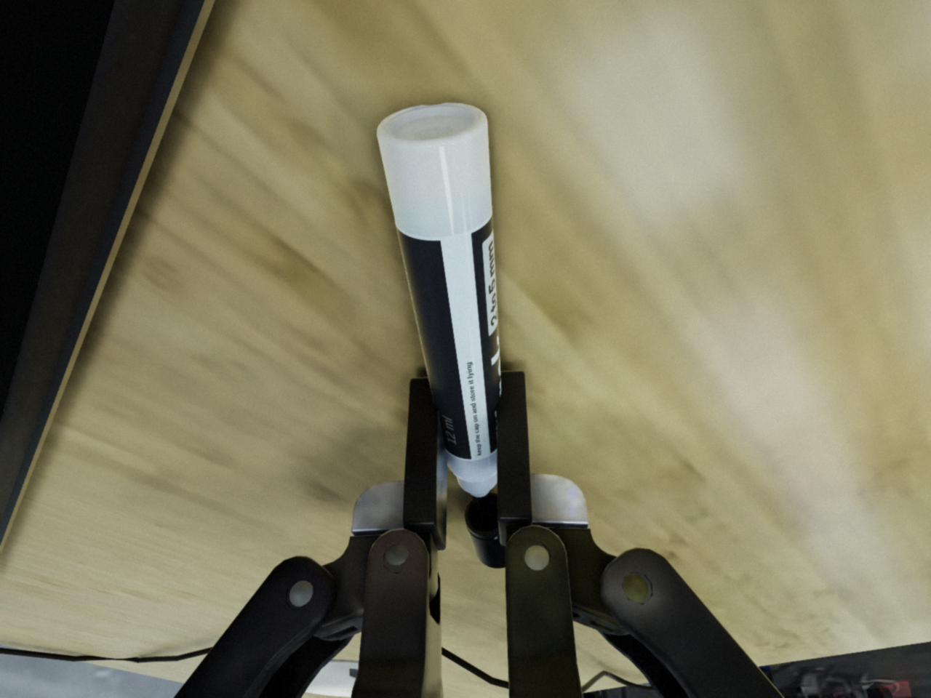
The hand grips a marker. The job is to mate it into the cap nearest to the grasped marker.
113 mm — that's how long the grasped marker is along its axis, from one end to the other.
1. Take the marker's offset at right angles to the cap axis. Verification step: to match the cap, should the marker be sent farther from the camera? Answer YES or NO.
YES

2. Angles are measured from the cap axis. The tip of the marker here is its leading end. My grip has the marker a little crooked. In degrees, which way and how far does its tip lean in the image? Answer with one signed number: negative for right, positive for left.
8°

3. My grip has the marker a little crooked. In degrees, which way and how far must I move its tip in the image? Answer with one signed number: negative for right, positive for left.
-8°

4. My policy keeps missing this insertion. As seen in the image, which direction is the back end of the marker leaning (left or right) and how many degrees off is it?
Right, 8 degrees
